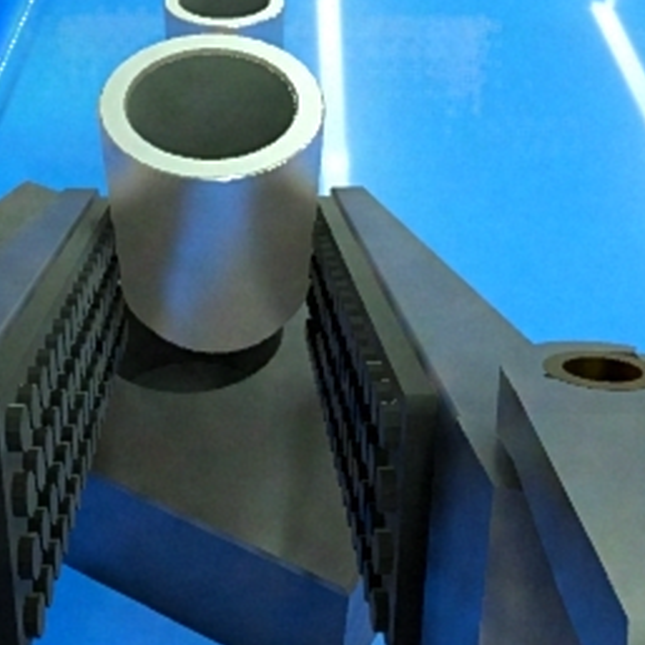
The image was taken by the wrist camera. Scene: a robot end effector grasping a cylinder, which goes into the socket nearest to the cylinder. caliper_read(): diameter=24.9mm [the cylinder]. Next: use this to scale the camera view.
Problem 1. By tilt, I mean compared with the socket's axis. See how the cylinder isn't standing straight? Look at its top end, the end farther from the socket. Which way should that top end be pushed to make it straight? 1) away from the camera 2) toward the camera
1
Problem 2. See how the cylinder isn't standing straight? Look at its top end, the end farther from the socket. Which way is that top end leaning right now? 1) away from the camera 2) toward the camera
2
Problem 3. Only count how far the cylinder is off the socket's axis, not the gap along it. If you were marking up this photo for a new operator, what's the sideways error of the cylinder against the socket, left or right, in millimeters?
Right, 4.1 mm
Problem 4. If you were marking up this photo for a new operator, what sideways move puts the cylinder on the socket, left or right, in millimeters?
Left, 4.1 mm
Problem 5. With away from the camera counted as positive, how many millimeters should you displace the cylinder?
5.2 mm
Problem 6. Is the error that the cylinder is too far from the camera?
No
